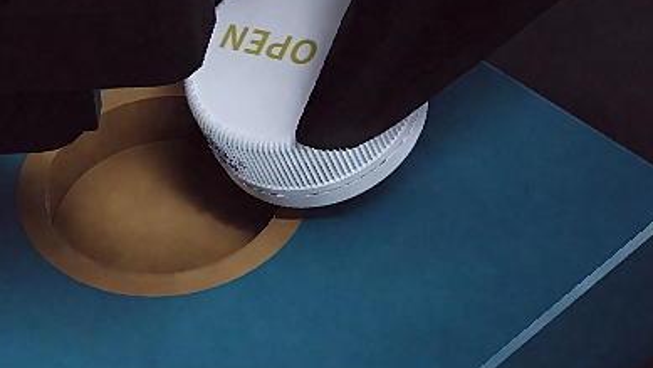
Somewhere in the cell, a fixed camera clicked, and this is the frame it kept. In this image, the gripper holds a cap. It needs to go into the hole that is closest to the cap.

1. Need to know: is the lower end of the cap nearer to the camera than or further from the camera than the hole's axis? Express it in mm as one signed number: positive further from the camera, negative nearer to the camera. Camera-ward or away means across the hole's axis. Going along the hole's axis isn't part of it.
2.3
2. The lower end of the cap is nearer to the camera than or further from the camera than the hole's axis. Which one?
Further
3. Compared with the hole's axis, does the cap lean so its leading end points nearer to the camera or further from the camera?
Further
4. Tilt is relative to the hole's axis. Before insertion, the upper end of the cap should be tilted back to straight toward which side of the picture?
Right
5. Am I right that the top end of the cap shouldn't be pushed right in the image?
No
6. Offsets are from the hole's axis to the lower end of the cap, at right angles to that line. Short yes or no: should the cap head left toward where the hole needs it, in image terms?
Yes
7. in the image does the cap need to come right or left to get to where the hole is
left
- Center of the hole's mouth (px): [164, 182]
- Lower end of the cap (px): [320, 114]
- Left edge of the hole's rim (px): [44, 194]
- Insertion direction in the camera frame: [0.14, 0.65, 0.75]
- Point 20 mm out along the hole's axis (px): [150, 80]
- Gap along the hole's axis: 7.8 mm
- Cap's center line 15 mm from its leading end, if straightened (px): [315, 35]
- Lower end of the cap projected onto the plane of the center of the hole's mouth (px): [323, 153]
